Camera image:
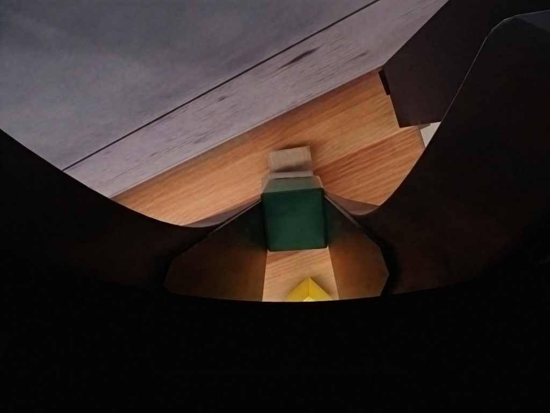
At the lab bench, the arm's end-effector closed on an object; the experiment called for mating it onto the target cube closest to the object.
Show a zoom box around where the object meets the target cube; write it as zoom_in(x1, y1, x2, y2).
zoom_in(240, 130, 370, 260)
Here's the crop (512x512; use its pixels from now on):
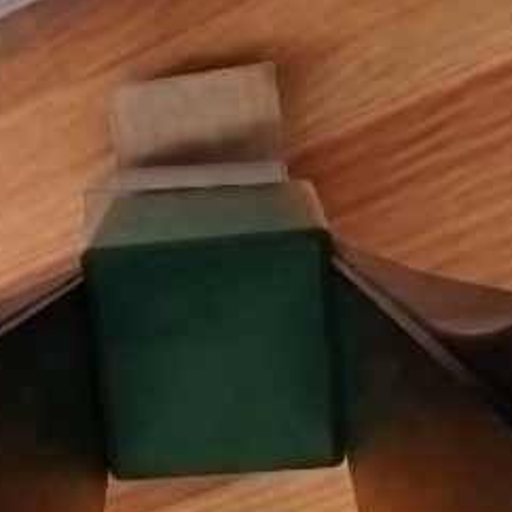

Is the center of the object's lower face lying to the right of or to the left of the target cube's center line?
right

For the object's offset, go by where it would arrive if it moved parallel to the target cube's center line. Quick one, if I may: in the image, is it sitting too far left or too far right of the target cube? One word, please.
right

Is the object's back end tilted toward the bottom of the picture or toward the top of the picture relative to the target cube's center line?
down

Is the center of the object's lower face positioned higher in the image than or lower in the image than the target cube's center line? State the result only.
higher

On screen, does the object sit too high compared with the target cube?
Yes

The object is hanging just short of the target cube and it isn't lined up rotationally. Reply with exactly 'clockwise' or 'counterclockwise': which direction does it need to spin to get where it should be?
clockwise

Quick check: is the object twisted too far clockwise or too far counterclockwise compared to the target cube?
counterclockwise

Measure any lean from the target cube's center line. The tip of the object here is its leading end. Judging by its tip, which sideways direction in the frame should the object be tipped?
Right

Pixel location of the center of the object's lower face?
(217, 288)

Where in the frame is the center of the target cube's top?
(184, 289)

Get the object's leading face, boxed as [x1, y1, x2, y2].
[105, 176, 325, 391]

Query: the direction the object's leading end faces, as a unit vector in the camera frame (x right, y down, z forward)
[0.08, -0.32, 0.94]

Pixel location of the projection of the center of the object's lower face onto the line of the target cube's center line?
(183, 295)

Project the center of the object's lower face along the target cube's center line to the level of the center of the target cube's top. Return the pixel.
(218, 282)

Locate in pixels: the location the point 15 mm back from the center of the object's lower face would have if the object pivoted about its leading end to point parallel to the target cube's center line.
(213, 315)
